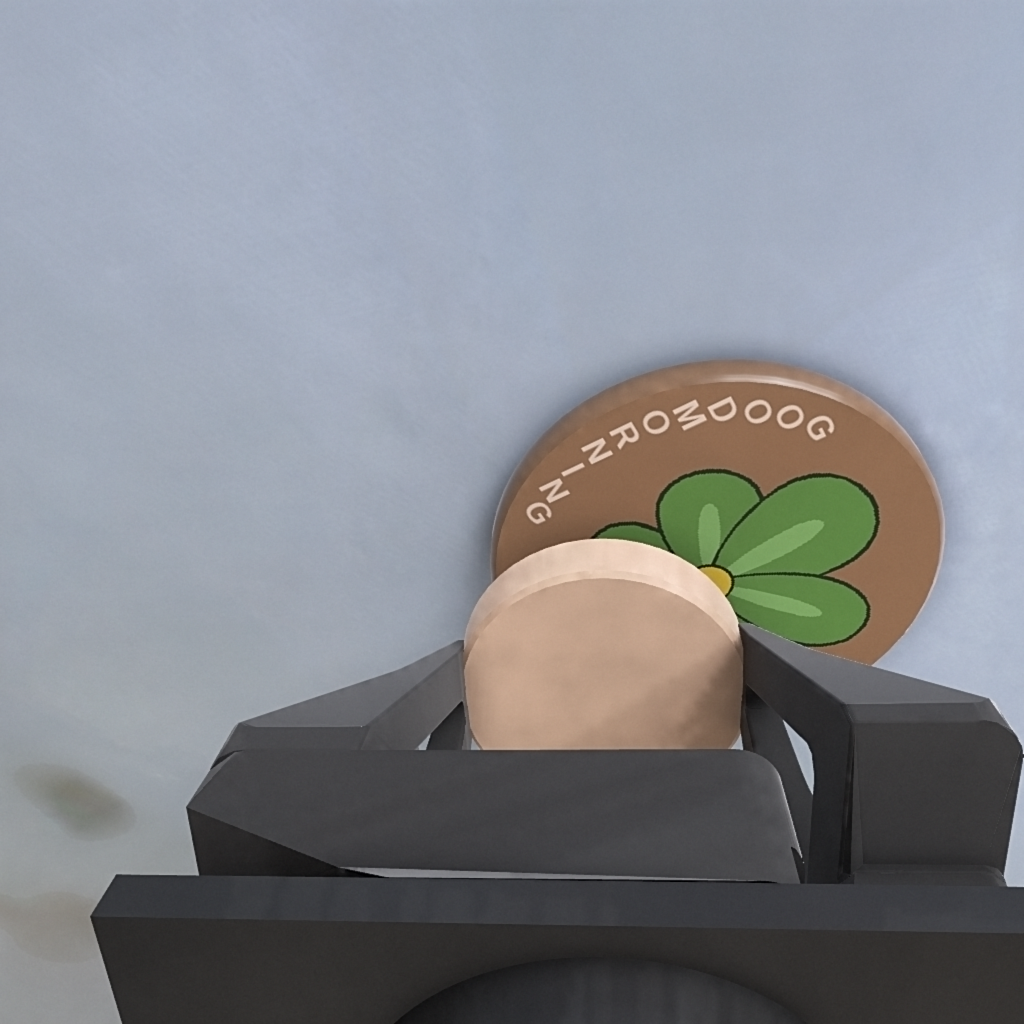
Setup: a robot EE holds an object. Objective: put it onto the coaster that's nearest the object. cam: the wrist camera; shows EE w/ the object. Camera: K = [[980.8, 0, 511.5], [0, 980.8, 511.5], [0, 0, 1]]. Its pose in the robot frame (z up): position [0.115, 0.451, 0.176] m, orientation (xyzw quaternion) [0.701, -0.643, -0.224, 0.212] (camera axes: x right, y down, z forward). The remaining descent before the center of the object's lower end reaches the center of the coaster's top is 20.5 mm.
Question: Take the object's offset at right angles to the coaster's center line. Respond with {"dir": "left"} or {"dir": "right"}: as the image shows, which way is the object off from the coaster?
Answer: {"dir": "left"}

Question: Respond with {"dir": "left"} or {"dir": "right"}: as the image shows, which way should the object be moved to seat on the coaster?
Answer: {"dir": "right"}

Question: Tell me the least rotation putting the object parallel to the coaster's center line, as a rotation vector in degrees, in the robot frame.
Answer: [2, -8, 0]

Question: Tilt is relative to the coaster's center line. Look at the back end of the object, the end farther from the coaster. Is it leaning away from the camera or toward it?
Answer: Toward it

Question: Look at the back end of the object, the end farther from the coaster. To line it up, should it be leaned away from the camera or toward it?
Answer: Away

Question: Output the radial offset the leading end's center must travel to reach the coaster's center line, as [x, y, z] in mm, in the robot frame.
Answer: [7.2, -24.1, 0.0]

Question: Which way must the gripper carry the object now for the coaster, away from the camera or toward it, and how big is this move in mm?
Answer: Toward the camera, 1.0 mm.
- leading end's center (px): (602, 655)
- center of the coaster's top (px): (712, 574)
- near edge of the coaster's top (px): (698, 378)
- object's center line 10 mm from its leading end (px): (602, 685)
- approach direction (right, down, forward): [0.04, -0.59, 0.81]
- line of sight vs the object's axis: 36.3 degrees
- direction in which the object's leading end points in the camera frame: [0.07, -0.47, 0.88]
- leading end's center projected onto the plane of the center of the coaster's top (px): (599, 590)
